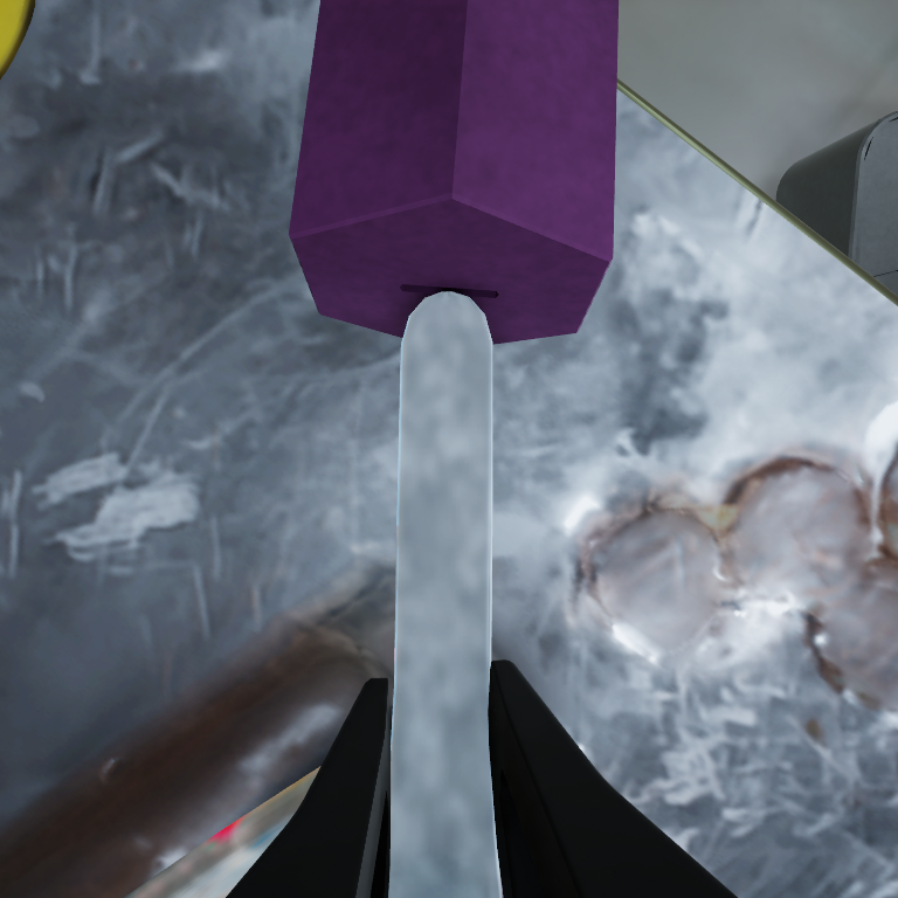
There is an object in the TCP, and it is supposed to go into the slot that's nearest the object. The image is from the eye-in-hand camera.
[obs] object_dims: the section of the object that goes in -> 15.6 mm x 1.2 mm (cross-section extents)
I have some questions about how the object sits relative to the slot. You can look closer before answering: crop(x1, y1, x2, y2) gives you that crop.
crop(240, 210, 610, 580)
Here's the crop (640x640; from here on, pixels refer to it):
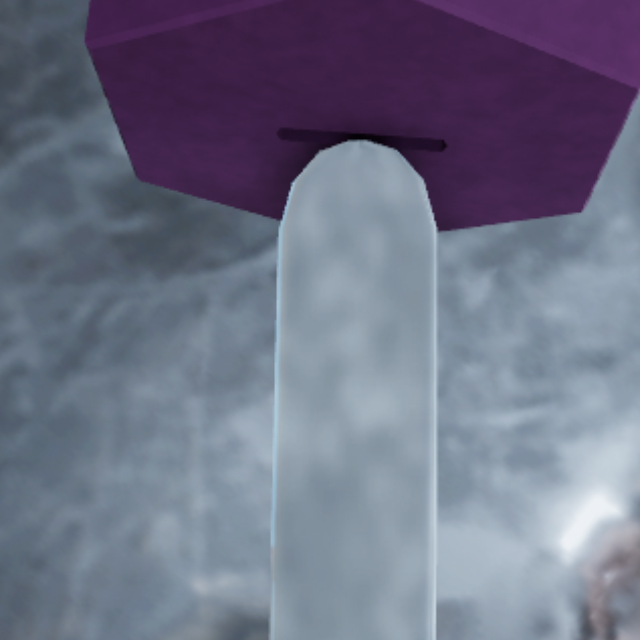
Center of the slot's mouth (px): (361, 139)
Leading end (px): (358, 143)
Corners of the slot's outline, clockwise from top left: (275, 127), (448, 139), (446, 152), (276, 139)
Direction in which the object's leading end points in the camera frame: [0.01, -0.98, 0.18]

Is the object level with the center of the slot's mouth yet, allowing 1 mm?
Yes
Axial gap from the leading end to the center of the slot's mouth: 0.6 mm
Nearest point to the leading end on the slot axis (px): (361, 145)
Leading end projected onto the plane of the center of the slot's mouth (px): (358, 138)

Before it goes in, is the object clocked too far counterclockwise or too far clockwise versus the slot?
counterclockwise

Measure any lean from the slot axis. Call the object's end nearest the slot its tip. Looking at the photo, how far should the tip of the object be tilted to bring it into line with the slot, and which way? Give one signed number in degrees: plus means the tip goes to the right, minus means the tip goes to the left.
3.6°

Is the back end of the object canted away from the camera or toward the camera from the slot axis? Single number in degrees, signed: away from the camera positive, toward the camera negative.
3.1

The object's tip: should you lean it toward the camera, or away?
away
